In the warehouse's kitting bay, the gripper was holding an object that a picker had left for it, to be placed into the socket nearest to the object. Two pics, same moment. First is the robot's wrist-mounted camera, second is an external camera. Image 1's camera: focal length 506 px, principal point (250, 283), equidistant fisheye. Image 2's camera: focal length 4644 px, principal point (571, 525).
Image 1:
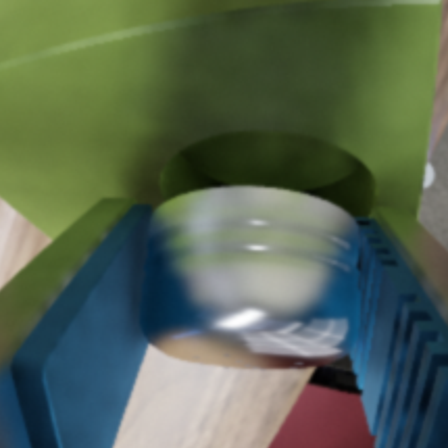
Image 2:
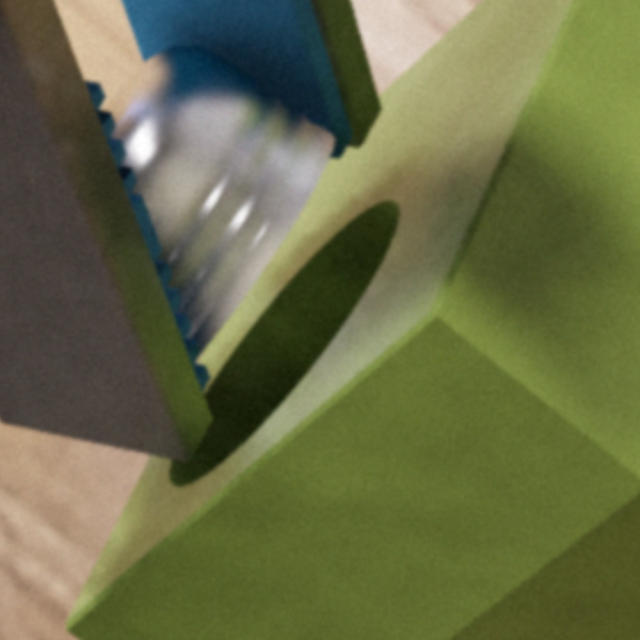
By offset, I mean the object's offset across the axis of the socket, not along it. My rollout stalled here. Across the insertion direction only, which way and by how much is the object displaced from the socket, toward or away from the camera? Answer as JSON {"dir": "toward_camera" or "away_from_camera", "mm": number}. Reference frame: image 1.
{"dir": "toward_camera", "mm": 3.4}
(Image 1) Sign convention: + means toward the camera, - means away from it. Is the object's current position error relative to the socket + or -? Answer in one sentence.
The error is +.
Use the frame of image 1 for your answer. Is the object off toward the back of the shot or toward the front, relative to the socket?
Toward the front
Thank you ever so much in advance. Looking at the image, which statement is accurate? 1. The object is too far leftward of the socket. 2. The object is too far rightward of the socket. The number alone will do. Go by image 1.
1
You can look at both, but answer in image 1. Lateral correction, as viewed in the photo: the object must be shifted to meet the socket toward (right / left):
Right
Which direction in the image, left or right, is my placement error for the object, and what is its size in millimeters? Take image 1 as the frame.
Left, 2.0 mm
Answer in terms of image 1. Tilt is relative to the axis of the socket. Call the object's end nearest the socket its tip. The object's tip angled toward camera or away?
toward
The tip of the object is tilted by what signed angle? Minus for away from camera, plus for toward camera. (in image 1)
+5°
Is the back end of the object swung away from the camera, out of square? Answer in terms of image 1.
Yes
